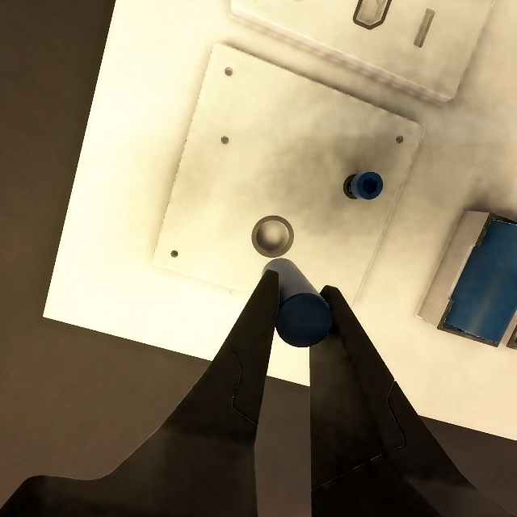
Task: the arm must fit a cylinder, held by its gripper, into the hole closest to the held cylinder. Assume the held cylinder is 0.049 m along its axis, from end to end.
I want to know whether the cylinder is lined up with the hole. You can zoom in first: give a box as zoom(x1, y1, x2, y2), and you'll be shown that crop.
zoom(220, 210, 390, 380)
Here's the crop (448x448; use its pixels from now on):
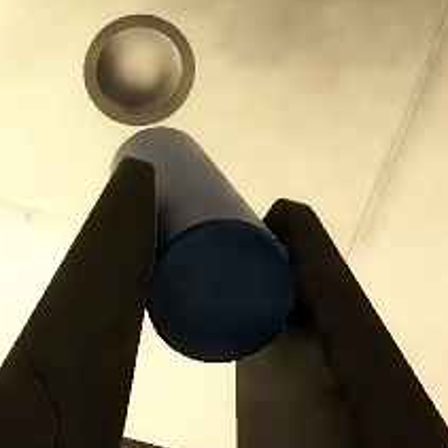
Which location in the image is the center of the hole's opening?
(139, 71)
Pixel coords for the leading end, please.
(159, 175)
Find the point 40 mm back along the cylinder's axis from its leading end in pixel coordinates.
(205, 263)
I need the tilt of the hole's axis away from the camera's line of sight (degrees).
11 degrees
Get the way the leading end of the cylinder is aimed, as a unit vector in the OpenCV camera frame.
[-0.07, -0.20, 0.98]
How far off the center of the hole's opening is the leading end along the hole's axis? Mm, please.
Unclear from nearly end-on: probably 21 to 39 mm. A look from the side would help.
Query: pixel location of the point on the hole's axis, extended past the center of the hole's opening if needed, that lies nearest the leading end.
(167, 103)
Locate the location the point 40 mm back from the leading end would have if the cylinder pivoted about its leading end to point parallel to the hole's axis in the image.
(210, 266)
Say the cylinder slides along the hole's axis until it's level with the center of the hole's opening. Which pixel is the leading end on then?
(132, 129)
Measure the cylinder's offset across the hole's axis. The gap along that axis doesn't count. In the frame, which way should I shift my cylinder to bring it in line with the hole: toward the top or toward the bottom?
top
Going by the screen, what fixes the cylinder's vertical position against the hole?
Bring it higher
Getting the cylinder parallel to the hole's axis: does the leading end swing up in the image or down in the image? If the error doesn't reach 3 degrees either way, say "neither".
neither
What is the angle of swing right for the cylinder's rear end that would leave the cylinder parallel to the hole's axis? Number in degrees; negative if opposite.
1
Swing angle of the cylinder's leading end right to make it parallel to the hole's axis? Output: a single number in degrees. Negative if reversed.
-1
